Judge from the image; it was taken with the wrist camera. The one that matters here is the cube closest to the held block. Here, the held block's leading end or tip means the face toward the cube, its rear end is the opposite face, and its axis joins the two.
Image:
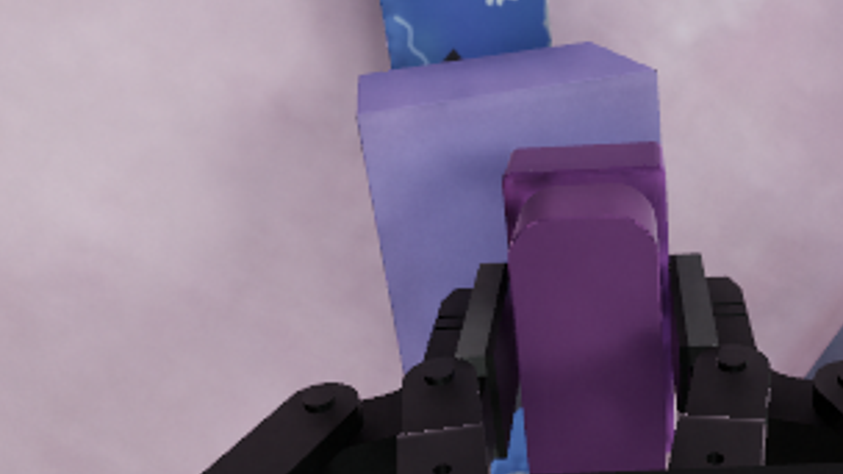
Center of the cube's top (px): (529, 235)
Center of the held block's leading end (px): (595, 286)
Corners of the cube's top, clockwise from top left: (353, 110), (657, 68), (679, 342), (406, 394)
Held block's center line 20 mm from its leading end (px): (592, 326)
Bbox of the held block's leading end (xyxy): [510, 140, 671, 416]
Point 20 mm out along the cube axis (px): (544, 259)
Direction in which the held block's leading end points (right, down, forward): [0.02, -0.39, 0.92]
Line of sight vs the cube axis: 19°
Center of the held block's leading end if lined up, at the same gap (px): (553, 274)
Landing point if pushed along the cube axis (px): (566, 246)
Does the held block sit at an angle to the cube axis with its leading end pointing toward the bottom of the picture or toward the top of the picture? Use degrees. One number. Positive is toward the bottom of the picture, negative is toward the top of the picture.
-4
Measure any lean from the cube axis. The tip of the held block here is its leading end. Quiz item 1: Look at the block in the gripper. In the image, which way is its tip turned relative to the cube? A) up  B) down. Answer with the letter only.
A
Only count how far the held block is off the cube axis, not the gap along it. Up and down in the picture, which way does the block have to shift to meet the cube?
Up
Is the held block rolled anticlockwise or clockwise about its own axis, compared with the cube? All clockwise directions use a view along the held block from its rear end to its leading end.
Clockwise
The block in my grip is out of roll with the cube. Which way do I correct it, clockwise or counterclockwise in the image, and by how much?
Counterclockwise, by 2°.
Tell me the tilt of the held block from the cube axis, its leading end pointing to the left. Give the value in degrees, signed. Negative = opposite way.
-15
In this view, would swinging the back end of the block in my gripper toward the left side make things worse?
Yes
